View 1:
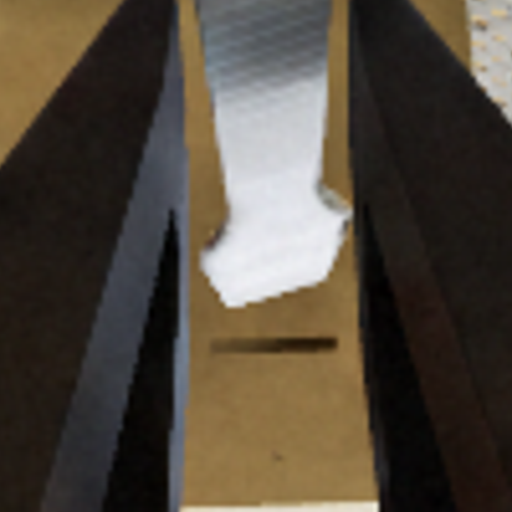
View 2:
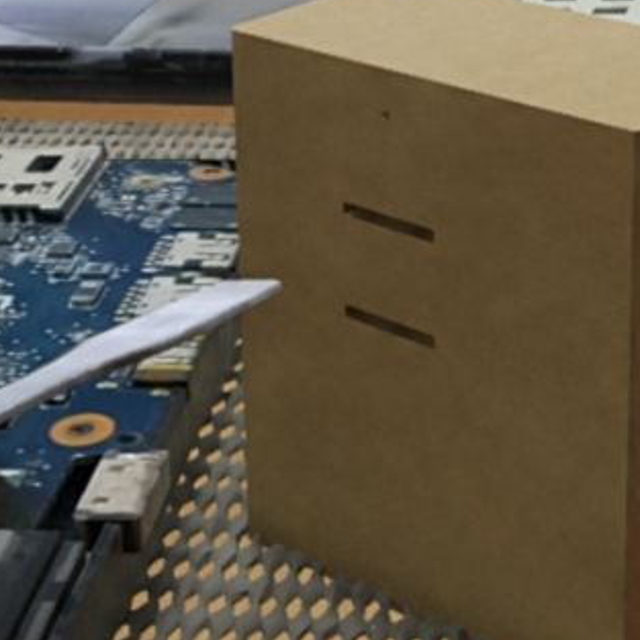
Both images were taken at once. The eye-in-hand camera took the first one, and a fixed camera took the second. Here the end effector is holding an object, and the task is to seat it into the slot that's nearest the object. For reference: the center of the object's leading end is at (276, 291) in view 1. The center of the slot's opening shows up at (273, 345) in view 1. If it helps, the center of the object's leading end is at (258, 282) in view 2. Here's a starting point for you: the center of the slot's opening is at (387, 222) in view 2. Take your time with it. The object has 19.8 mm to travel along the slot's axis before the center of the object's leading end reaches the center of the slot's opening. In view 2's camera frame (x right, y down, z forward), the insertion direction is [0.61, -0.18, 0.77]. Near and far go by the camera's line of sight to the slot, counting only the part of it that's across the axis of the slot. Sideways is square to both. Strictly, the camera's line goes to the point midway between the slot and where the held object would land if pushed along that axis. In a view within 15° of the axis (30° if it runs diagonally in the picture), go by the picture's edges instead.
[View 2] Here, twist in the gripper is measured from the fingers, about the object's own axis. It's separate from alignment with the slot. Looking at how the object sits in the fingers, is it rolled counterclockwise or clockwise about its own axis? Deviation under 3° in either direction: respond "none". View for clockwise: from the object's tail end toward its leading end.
counterclockwise

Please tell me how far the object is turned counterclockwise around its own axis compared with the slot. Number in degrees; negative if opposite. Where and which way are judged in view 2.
18

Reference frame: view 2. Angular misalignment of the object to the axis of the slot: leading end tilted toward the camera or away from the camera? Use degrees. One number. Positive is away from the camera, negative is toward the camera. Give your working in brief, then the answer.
Leading end at (258, 282)
30 mm back along its center line: (21, 395)
If it were straight, that would be at (21, 396)
The difference has a component of 1.2 px toward the camera
At about 6.22 px/mm, that's 1.2 / 6.22 = 0.2 mm
Its tail end leans asin(0.2 / 30) = 0° that way
Answer: 0

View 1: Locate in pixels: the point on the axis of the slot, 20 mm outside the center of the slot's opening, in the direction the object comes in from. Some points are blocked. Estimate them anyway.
(270, 292)

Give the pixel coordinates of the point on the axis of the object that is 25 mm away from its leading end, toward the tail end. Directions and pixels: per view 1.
(272, 205)

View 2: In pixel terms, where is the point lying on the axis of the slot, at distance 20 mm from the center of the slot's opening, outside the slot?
(260, 283)

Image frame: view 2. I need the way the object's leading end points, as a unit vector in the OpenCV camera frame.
[0.61, -0.17, 0.78]

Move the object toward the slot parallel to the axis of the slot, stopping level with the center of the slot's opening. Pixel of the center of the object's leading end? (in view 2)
(383, 221)

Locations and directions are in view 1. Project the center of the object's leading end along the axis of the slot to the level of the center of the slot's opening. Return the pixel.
(279, 344)

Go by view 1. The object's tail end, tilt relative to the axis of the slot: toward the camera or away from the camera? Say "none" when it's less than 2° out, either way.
none

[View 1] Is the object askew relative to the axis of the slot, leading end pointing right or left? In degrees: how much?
0°
